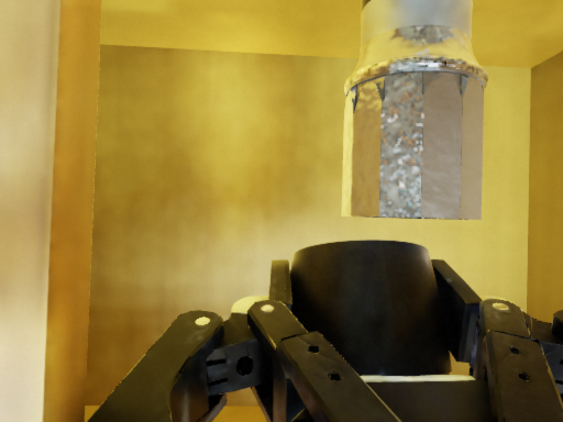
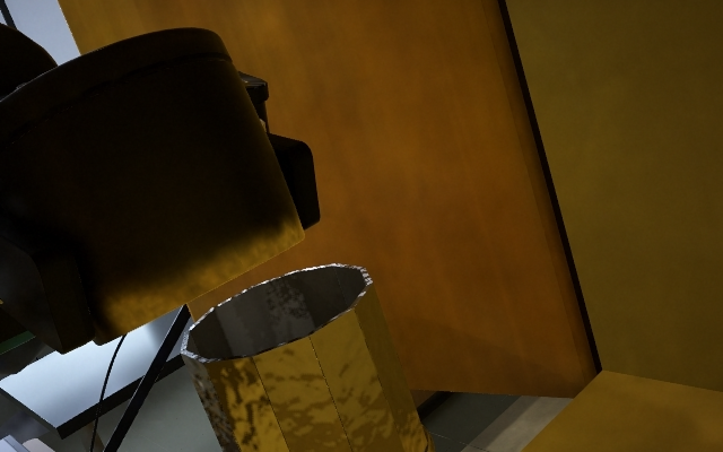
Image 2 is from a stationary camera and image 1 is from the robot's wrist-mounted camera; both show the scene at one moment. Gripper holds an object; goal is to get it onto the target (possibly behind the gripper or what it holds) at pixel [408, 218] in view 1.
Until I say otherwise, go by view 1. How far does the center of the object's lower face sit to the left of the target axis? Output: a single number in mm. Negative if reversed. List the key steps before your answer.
Leading end at [358, 253], target at [408, 218]
Gap along the axis ≈ 14.1 mm
Pushed straight on, it lands at [359, 216]
Its miss has a component of 49.1 px left
Scale that way ≈ 2.69 px/mm
Offset = 49.1 / 2.69 = 18.3 mm
Final answer: +18.3
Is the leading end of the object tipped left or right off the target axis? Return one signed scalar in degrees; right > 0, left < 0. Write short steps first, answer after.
Leading end at [358, 253]
30 mm back along its center line: [363, 334]
If it were straight, that would be at [356, 331]
The difference has a component of 7.9 px right
At about 2.71 px/mm, that's 7.9 / 2.71 = 2.9 mm
Its rear end leans asin(2.9 / 30) = 6° that way, so its leading end points left
Final answer: -6
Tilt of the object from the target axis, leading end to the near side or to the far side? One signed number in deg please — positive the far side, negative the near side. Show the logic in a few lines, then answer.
If it were straight, the object would be seen about 94° from end-on
It's seen about 80° from end-on
Its rear end leans 94 - 80 = 14° to the near side, so its leading end points to the far side
Final answer: +14
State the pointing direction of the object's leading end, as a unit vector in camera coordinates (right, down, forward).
[-0.01, -0.96, 0.28]
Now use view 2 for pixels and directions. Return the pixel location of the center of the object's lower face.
[205, 291]
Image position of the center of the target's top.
[276, 307]
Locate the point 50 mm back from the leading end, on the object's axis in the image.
[101, 91]
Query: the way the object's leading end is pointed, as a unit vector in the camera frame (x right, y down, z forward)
[0.45, 0.89, 0.04]
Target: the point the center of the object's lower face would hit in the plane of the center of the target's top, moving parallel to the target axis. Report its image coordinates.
[228, 346]
